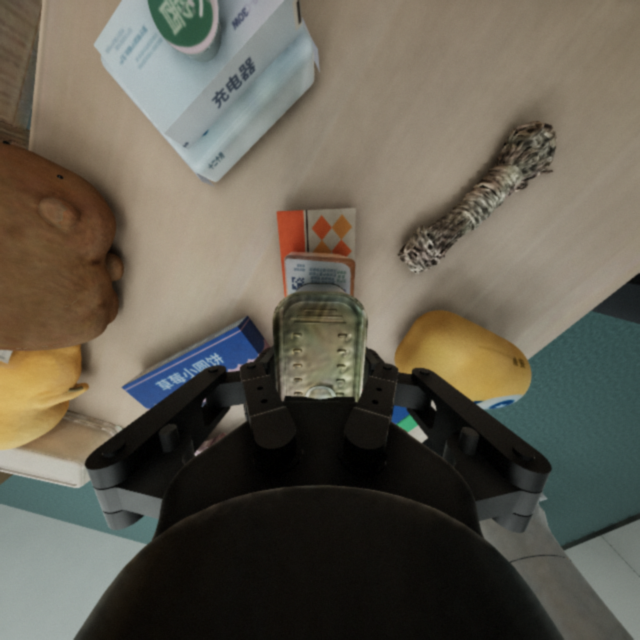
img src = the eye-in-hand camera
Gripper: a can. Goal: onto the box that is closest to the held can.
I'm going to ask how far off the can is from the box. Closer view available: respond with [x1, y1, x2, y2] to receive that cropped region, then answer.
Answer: [130, 40, 470, 380]
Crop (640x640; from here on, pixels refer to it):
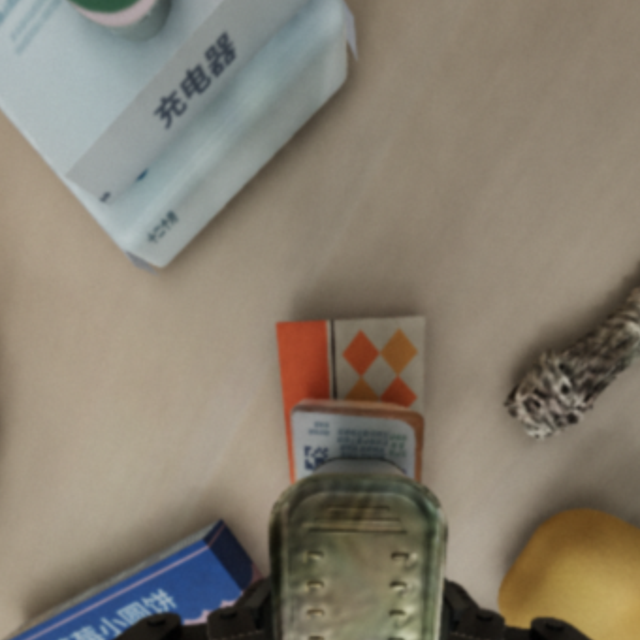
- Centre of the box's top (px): (356, 509)
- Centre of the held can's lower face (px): (357, 546)
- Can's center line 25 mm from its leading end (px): (357, 563)
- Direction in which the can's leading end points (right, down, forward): [0.00, -0.27, 0.96]
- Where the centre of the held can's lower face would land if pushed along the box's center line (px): (357, 508)
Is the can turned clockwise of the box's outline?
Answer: Yes.
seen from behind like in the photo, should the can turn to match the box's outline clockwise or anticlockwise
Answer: anticlockwise
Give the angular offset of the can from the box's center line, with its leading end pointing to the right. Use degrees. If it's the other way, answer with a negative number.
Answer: 0
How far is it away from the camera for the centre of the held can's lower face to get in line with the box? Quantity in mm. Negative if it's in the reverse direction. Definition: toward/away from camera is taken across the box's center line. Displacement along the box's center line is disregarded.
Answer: 1
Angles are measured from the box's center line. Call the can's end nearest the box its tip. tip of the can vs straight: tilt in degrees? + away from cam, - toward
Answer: +7°
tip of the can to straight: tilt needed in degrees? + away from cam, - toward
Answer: -7°
